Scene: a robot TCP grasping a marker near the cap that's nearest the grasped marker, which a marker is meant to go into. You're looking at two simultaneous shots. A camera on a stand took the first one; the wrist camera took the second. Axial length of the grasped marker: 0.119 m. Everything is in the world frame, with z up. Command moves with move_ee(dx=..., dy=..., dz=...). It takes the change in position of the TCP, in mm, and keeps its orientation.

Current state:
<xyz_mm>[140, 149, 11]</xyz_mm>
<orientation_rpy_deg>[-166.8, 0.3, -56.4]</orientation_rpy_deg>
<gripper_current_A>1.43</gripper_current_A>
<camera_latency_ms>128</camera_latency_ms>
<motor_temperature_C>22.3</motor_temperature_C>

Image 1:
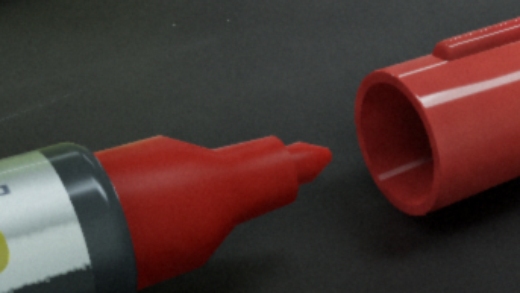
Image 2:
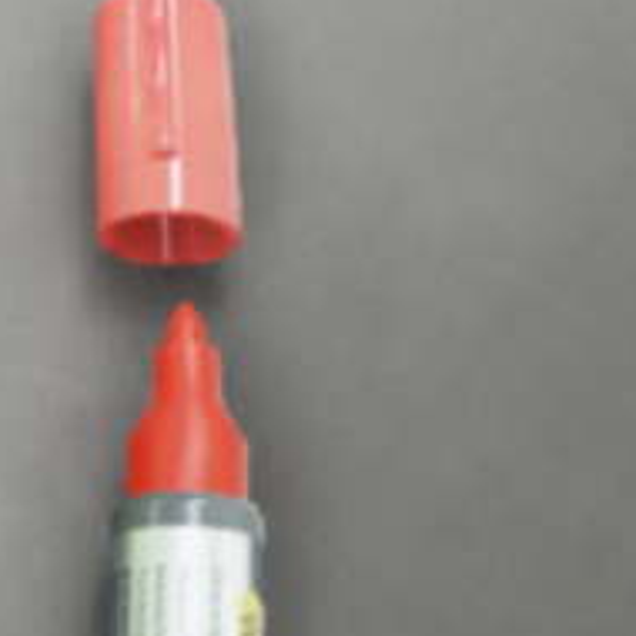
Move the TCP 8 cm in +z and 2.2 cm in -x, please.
move_ee(dx=-22, dy=0, dz=80)
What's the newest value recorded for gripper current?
1.43 A
